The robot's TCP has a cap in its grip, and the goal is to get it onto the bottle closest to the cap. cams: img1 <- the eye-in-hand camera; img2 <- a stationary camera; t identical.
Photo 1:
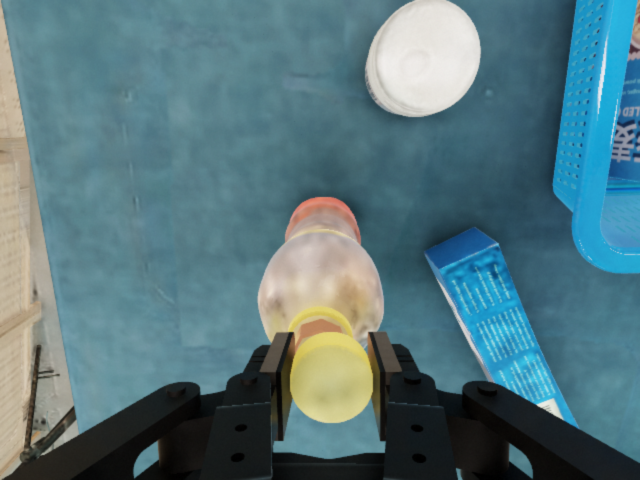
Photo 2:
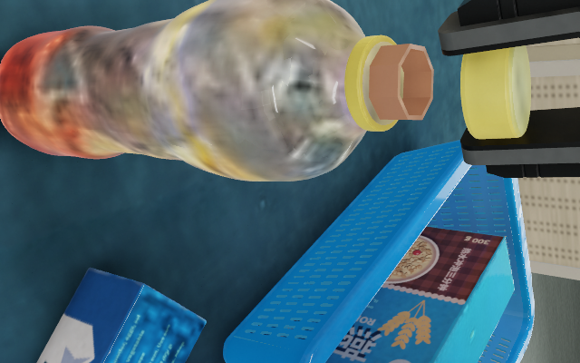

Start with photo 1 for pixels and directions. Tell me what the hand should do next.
Swing the cap's tail end 8° away from the camera, pivoting on its leading end. Shift the cap 4.6 mm left and 4.7 mm away from the camera. Then guide it straight on.
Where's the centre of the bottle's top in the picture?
(319, 355)
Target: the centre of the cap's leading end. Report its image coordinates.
(330, 367)
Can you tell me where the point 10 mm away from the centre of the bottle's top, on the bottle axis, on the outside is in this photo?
(319, 369)
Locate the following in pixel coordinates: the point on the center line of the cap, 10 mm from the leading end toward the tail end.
(331, 380)
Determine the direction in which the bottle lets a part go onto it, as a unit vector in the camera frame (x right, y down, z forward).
[0.01, -0.28, 0.96]
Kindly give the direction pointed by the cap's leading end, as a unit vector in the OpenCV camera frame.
[0.01, -0.13, 0.99]
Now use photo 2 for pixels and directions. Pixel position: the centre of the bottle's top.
(416, 82)
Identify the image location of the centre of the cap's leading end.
(473, 89)
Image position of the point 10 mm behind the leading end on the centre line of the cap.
(508, 86)
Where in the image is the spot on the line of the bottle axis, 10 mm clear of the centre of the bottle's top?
(447, 81)
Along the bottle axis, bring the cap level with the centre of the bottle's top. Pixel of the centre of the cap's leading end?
(425, 90)
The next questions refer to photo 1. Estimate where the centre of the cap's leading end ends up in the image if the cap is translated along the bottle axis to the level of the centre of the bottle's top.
(330, 345)
